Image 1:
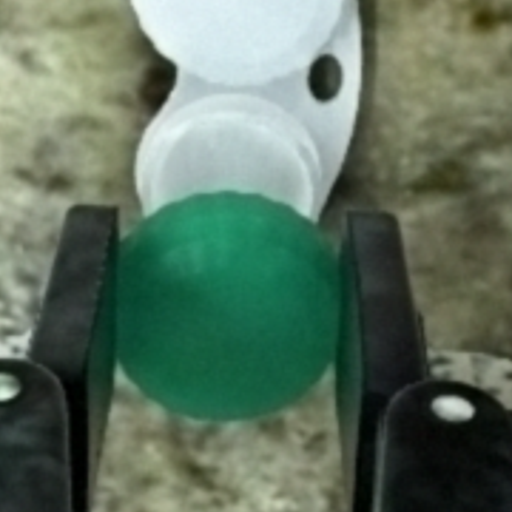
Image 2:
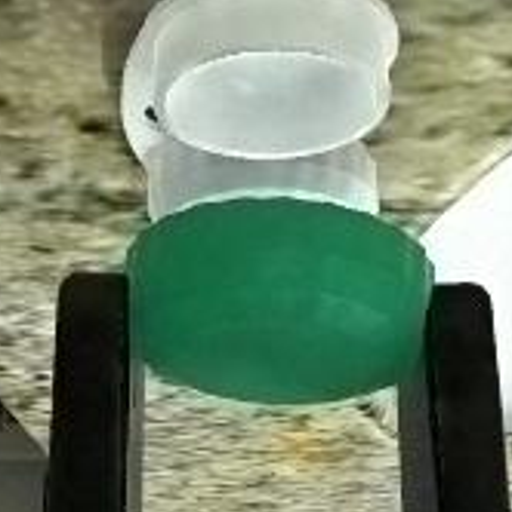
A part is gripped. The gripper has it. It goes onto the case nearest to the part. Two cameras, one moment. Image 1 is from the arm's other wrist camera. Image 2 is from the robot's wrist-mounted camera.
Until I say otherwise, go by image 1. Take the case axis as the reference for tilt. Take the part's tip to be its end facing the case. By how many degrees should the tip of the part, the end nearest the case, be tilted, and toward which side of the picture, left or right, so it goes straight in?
4.5° to the right

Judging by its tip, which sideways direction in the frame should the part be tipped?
Right

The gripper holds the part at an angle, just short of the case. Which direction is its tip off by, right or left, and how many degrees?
Left, 4.5 degrees

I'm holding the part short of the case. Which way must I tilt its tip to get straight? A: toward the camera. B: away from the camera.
B

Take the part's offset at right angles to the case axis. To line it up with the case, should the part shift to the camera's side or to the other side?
the camera's side
